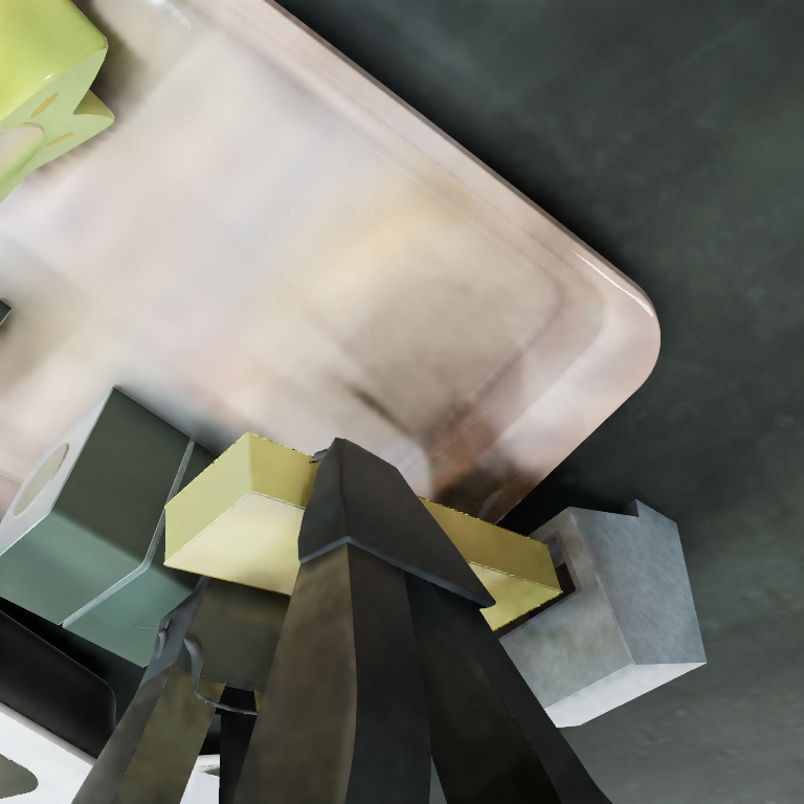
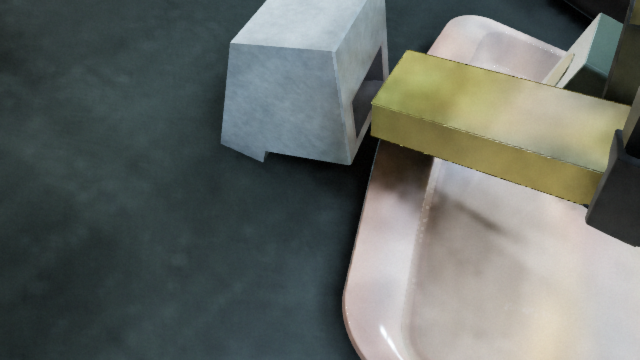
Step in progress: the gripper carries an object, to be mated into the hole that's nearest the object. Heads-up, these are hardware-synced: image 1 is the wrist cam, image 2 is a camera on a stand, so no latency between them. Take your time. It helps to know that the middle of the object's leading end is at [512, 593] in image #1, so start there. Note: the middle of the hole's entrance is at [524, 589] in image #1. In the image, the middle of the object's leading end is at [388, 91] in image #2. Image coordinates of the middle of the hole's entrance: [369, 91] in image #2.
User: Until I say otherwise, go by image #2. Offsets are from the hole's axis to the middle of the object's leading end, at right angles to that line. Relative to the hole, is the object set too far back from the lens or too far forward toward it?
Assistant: Too far forward toward the lens, 2.2 mm.
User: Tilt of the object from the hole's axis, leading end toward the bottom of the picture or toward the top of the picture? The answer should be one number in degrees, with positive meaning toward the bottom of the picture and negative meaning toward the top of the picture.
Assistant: -9.5
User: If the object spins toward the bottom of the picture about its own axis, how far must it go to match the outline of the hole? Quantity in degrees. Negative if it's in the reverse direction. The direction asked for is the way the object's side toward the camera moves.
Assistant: 0.0
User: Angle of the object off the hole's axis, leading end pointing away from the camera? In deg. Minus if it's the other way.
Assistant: 1.4
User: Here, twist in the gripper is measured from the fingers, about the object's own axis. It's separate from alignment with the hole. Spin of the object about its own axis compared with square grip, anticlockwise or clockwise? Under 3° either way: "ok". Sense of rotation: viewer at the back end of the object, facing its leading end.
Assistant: ok
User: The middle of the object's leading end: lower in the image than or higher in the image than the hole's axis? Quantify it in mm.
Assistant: 0.5 mm higher
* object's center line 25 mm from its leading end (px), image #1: [431, 568]
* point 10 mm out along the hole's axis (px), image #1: [492, 587]
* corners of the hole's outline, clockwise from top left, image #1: [478, 589], [554, 536], [576, 590], [495, 641]
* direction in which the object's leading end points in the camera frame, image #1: [0.72, 0.33, 0.61]
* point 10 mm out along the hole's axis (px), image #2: [405, 95]
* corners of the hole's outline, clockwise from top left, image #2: [381, 44], [383, 81], [356, 139], [351, 102]
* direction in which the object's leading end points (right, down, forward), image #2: [-0.88, -0.33, 0.33]
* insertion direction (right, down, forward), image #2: [-0.92, -0.17, 0.35]
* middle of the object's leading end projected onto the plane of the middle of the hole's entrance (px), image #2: [367, 89]
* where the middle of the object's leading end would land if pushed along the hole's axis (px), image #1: [531, 594]
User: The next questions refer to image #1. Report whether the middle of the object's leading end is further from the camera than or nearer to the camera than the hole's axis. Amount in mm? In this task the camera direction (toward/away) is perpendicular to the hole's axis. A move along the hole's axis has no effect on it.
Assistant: 2.0 mm nearer
